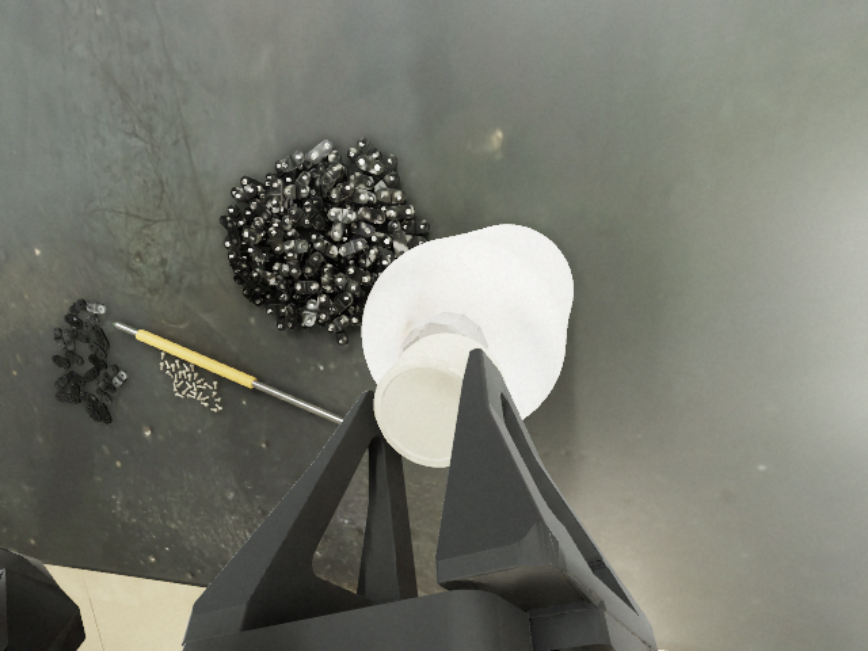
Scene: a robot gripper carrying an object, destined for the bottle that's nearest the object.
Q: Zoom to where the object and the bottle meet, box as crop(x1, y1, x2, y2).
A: crop(360, 260, 570, 470)
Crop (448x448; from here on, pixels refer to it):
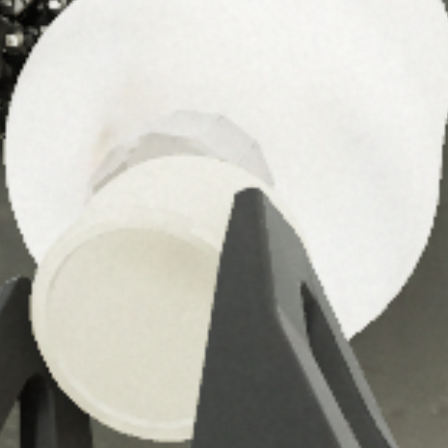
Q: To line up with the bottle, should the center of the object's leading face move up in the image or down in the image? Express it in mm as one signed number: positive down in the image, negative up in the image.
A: -3.1
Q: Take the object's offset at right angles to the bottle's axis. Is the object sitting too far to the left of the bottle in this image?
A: No
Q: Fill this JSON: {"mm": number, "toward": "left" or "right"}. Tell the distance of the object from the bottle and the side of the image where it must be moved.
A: {"mm": 9.1, "toward": "left"}
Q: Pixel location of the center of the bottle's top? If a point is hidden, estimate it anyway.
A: [166, 218]
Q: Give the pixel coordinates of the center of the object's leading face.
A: [193, 269]
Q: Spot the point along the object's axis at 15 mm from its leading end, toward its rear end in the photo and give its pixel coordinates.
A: [167, 303]
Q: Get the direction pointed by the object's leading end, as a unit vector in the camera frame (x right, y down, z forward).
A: [0.30, -0.23, 0.93]
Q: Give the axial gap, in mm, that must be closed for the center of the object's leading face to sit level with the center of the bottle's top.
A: 16.2 mm
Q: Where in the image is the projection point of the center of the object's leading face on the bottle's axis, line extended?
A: [140, 246]
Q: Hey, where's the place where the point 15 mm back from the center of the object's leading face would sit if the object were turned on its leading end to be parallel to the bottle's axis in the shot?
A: [169, 302]
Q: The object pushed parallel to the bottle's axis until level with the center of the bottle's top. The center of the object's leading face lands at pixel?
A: [215, 239]
